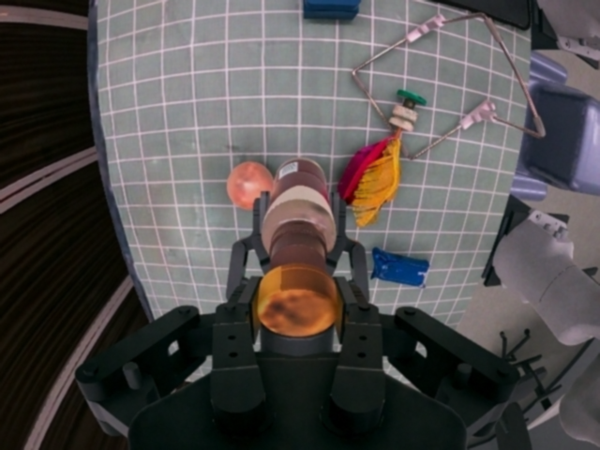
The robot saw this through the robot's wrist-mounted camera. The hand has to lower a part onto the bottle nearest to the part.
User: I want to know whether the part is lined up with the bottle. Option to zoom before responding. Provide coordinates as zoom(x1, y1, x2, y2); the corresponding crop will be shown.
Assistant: zoom(260, 190, 390, 320)
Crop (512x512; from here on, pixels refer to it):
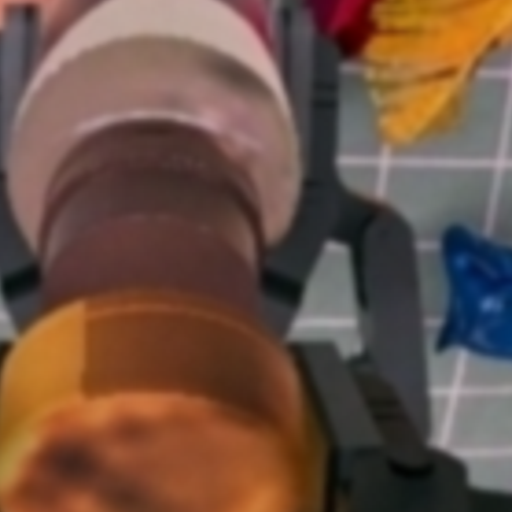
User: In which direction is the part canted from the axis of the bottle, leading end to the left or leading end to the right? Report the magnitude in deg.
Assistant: left, 1 degree
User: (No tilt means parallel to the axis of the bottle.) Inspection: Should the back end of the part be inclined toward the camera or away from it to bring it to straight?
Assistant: The back end should be inclined 7° toward the camera.
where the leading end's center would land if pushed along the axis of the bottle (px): (150, 279)
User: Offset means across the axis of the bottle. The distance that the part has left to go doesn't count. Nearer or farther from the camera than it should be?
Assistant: nearer
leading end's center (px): (149, 399)
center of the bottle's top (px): (150, 309)
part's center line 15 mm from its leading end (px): (149, 489)
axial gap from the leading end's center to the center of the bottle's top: 27.7 mm
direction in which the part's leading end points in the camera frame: [-0.01, -0.56, 0.83]
